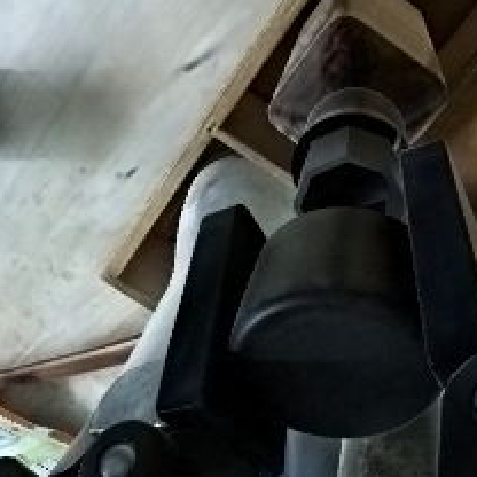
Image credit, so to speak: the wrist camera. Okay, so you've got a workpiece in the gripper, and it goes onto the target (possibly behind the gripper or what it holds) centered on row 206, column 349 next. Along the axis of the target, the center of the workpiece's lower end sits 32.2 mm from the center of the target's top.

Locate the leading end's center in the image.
(346, 284)
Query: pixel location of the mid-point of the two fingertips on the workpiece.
(340, 222)
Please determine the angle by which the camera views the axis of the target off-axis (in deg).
31
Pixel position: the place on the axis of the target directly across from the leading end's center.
(341, 314)
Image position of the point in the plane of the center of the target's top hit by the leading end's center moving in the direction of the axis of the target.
(353, 179)
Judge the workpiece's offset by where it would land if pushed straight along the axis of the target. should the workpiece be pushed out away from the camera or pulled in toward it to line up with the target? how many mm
pushed out away from the camera, 6 mm
